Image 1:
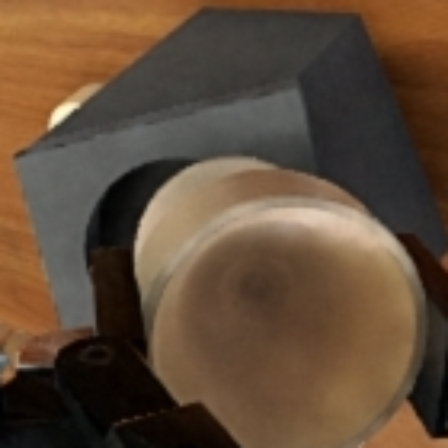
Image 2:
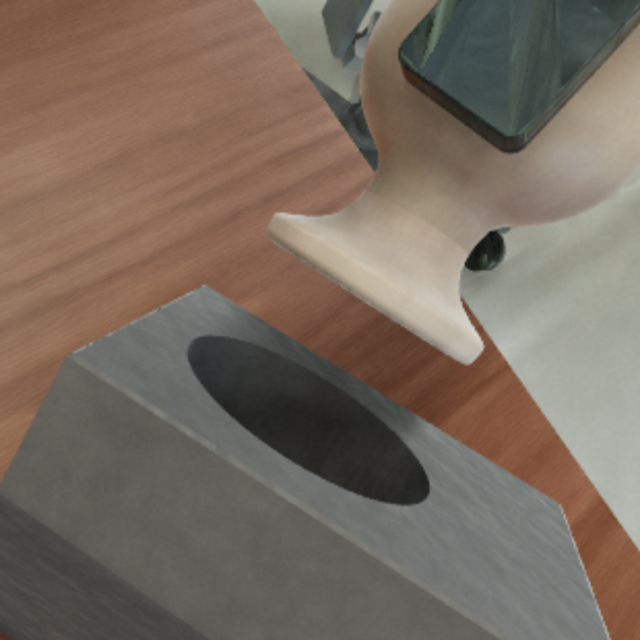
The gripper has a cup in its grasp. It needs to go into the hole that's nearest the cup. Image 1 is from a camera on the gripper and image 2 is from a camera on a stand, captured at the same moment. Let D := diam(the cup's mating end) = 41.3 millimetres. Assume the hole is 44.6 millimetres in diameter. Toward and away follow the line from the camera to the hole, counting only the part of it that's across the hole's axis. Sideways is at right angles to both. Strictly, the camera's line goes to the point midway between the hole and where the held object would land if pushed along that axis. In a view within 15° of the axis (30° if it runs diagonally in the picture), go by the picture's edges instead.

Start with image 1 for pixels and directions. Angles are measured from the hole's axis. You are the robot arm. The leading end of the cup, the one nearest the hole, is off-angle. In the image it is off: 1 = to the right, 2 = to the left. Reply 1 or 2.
2
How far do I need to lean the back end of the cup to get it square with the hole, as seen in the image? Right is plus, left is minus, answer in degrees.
-10°
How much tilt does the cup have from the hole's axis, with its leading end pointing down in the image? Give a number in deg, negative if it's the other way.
1
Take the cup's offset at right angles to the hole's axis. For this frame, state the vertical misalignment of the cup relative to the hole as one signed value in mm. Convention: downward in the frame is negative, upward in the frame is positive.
+5.7 mm
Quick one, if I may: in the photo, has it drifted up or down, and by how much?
Up, 5.7 mm
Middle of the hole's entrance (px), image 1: (178, 252)
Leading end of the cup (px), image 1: (231, 250)
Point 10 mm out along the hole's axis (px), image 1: (175, 264)
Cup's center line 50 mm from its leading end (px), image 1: (277, 325)
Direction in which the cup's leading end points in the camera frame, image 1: [0.01, -0.21, 0.98]
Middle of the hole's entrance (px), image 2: (308, 412)
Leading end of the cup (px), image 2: (363, 300)
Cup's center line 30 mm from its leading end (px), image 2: (466, 148)
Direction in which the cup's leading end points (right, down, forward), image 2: [-0.54, 0.83, 0.14]
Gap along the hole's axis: 17.9 mm
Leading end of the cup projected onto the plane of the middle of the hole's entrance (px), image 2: (309, 385)
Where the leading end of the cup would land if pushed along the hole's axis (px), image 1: (233, 231)
